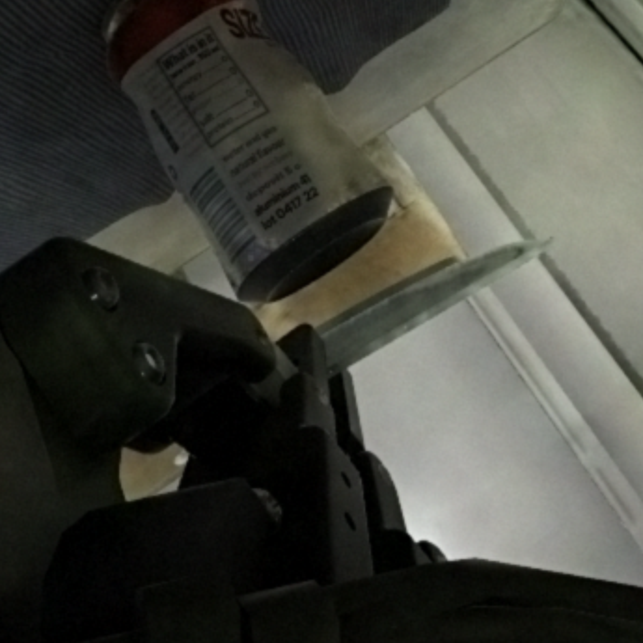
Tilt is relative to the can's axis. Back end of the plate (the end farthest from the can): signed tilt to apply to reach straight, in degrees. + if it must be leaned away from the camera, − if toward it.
-2°

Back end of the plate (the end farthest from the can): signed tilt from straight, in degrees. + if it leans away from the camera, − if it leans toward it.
2°

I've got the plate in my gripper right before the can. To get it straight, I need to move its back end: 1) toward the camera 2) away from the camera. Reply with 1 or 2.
1

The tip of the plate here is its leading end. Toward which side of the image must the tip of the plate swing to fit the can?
Left

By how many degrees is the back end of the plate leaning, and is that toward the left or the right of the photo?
6°, toward the left.
